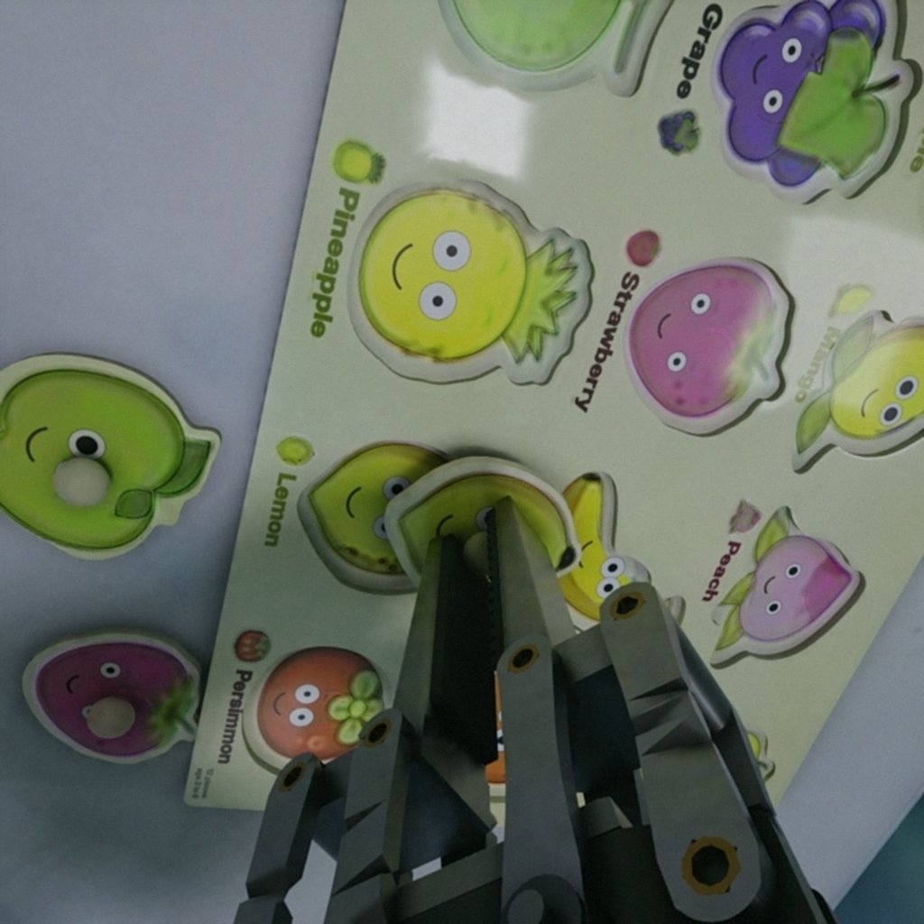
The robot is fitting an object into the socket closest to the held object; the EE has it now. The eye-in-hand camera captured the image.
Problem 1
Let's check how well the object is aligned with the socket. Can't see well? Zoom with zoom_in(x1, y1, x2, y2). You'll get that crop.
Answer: zoom_in(180, 240, 740, 800)
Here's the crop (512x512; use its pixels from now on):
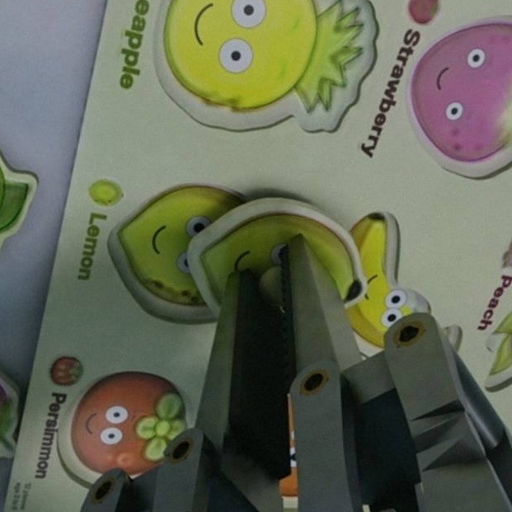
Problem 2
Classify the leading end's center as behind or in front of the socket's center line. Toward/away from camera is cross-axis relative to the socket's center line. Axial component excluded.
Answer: behind
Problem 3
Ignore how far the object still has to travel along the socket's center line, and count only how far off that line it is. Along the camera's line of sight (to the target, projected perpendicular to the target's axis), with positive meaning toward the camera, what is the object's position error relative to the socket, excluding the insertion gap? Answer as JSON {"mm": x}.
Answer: {"mm": -6}
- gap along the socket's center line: 9 mm
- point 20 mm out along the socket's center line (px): [206, 290]
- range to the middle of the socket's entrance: 19.7 cm
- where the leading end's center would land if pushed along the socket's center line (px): [272, 254]
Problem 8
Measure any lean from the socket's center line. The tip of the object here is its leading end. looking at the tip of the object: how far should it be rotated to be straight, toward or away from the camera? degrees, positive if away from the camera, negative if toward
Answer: +3°
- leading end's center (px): [278, 268]
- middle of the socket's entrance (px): [201, 257]
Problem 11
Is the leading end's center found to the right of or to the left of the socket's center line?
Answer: right
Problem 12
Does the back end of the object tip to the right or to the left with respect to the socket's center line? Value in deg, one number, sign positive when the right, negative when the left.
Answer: -8
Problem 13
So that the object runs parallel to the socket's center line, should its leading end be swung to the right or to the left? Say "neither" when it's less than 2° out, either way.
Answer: left
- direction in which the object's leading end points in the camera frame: [-0.04, -0.47, 0.88]
